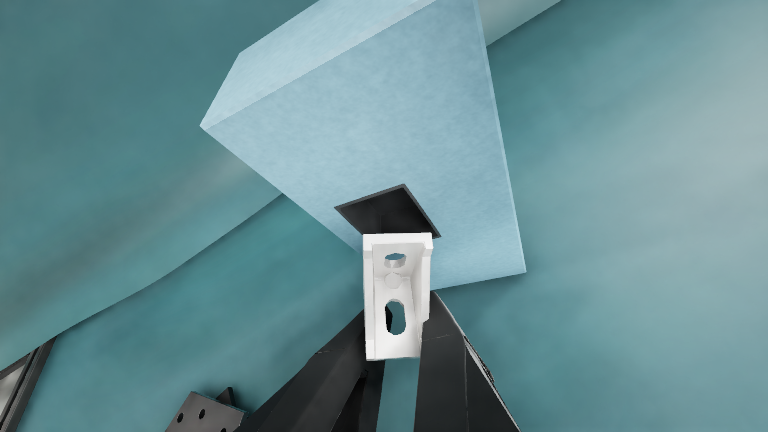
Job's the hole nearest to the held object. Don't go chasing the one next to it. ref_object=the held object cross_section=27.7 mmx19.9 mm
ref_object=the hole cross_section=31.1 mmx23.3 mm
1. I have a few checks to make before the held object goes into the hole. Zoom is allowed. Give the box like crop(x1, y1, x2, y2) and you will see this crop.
crop(260, 70, 560, 370)
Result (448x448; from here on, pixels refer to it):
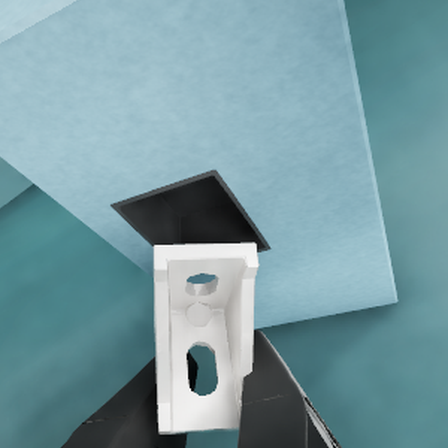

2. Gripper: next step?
Twist the held object 28° anticlockwise, as seen from its back end. Then guide it straight in.

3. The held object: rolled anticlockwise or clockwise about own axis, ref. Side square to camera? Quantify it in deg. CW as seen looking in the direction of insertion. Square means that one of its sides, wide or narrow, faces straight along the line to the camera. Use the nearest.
6° clockwise

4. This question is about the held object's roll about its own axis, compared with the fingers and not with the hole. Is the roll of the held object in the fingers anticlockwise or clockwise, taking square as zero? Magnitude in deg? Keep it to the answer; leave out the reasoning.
29° clockwise

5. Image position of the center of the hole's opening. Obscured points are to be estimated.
(195, 229)

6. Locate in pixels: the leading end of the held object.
(199, 276)

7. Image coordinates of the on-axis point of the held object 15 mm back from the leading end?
(205, 348)

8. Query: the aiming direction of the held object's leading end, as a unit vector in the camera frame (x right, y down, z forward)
[-0.05, -0.84, 0.55]

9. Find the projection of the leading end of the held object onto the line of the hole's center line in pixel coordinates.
(198, 277)

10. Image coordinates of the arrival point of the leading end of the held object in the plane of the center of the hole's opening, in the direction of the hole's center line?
(197, 228)
